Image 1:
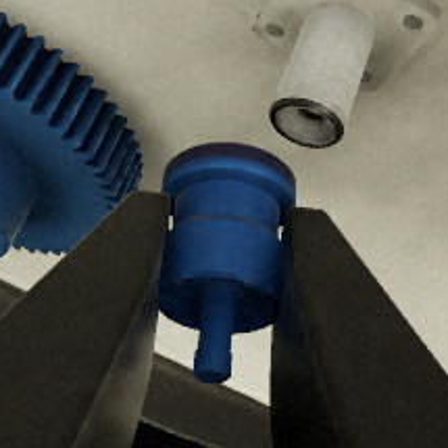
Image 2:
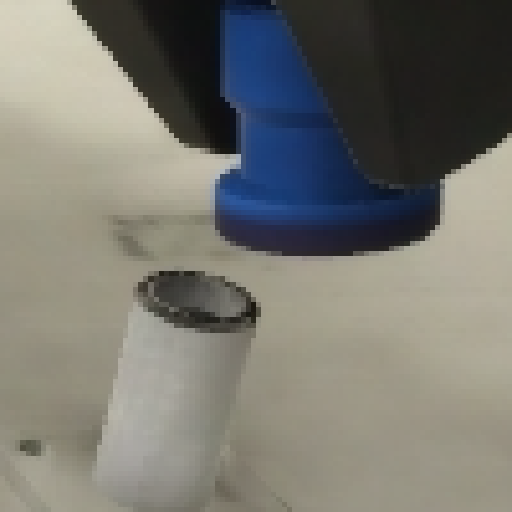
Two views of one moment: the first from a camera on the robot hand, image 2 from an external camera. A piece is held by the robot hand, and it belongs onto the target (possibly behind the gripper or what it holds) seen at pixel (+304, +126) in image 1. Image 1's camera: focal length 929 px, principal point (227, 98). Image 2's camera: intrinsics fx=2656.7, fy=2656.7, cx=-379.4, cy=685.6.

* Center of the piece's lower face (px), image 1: (230, 178)
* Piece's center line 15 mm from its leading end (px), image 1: (218, 306)
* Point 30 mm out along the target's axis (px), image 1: (211, 387)
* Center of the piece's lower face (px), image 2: (326, 228)
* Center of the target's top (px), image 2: (198, 296)
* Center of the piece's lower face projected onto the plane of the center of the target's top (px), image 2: (299, 324)
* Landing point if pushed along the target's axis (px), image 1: (250, 127)
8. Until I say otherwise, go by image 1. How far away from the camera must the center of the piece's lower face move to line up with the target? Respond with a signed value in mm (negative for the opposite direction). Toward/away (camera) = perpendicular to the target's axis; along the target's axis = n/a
-4.2
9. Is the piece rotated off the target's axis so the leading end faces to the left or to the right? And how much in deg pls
14° left
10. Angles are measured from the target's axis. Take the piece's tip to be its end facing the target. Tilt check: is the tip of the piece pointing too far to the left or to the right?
left
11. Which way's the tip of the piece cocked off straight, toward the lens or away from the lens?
Away
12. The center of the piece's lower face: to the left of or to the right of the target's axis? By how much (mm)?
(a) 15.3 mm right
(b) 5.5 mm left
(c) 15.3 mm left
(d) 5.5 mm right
b
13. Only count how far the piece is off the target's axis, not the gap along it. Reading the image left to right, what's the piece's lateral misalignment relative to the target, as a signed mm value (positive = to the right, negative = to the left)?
-5.5 mm
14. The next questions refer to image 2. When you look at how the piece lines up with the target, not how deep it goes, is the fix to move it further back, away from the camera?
Yes
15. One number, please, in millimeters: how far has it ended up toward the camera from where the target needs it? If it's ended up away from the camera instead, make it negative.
+1.0 mm
